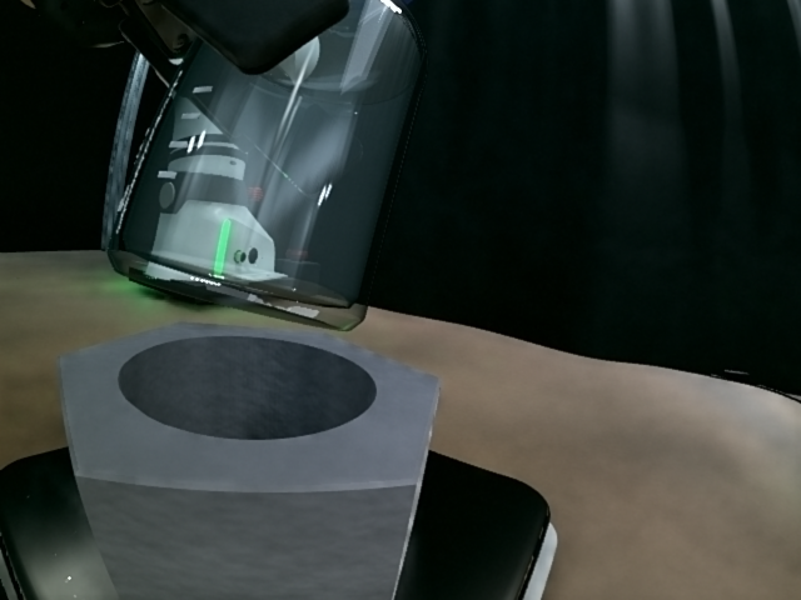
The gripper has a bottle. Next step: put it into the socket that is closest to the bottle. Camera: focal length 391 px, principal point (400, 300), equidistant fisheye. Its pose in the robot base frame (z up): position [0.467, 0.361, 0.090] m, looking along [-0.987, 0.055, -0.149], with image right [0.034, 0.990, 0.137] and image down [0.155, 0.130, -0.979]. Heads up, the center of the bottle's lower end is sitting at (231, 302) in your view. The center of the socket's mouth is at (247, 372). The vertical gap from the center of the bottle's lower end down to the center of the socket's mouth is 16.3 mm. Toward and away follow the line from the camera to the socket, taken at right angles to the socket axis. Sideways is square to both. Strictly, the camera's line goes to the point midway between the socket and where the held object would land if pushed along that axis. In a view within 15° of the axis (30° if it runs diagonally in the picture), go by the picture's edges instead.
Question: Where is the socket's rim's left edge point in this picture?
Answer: (123, 364)

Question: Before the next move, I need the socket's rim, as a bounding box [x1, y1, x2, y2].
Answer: [118, 336, 376, 439]

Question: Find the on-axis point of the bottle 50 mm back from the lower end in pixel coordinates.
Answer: (300, 89)

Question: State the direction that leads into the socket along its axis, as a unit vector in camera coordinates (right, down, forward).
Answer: [-0.14, 0.98, 0.15]

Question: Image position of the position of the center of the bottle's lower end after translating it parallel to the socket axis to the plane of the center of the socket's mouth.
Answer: (229, 376)

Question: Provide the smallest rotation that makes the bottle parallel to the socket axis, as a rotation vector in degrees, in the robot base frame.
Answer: [6, 13, 0]

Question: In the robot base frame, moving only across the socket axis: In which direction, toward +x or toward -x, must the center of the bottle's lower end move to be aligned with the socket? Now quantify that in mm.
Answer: -x, 3.9 mm

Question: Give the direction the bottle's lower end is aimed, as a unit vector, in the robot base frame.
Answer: [0.22, -0.11, -0.97]

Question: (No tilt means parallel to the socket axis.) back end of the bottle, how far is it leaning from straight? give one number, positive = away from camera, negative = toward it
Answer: +10°

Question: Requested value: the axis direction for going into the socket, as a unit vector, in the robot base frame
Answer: [0.00, 0.00, -1.00]

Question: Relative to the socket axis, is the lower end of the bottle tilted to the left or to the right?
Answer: left

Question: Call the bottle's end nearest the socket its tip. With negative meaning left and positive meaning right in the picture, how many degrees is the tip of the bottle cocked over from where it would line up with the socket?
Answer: -10°

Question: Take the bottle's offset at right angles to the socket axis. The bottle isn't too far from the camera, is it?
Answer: No, it isn't.
